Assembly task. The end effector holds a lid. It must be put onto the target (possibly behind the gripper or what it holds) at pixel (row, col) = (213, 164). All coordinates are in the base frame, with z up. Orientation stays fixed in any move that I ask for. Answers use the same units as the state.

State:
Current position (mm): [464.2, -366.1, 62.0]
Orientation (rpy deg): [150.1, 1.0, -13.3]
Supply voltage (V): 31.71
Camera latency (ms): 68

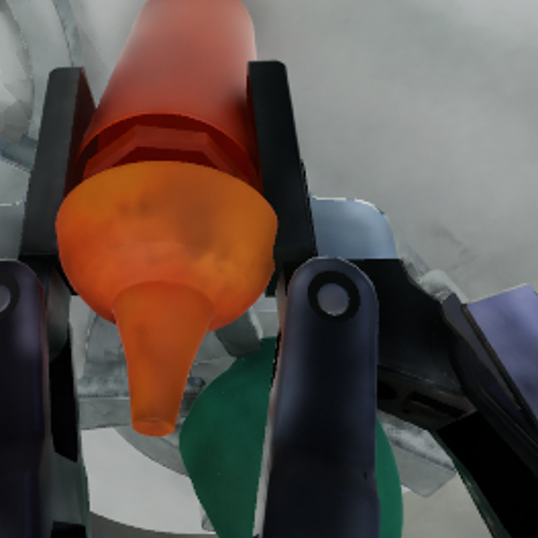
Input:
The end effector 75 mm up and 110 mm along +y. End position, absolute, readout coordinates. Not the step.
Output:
[464.2, -256.1, 137.0]
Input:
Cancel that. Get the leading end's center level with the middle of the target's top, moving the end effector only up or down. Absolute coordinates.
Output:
[464.2, -366.1, 56.6]
